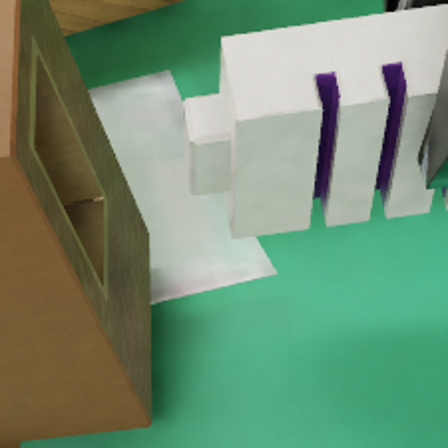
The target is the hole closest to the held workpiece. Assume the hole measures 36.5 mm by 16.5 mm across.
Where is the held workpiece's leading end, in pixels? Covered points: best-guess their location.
[186, 148]

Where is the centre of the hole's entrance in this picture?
[71, 174]

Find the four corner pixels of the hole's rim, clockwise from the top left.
[37, 51], [104, 197], [103, 288], [34, 148]

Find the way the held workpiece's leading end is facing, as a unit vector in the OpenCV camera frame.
[-0.99, 0.13, 0.10]

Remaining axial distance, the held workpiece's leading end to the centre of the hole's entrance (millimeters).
15.1 mm

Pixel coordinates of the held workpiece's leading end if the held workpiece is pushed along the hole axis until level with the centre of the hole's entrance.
[87, 164]

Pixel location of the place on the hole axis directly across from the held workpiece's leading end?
[174, 158]

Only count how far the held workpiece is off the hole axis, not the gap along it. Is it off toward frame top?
Yes

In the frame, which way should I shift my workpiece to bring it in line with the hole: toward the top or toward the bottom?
bottom

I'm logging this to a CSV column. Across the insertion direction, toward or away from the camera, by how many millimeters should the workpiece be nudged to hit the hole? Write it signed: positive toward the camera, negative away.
11.3

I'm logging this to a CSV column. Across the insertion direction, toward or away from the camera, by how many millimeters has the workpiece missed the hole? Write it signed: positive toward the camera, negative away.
-11.3

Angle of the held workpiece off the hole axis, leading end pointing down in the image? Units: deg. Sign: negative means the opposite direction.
-1.1

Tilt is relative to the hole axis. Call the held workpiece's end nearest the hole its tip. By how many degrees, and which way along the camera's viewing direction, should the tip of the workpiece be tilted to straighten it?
13.4° away from the camera

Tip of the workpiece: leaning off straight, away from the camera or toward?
Toward

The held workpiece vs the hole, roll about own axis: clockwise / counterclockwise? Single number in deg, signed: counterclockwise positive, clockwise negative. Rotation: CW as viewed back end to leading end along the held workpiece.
+5.3

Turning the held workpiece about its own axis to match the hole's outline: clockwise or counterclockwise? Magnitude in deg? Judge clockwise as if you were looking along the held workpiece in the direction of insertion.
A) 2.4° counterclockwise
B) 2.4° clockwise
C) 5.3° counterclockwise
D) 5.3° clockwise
D

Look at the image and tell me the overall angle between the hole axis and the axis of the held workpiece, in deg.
13.4°
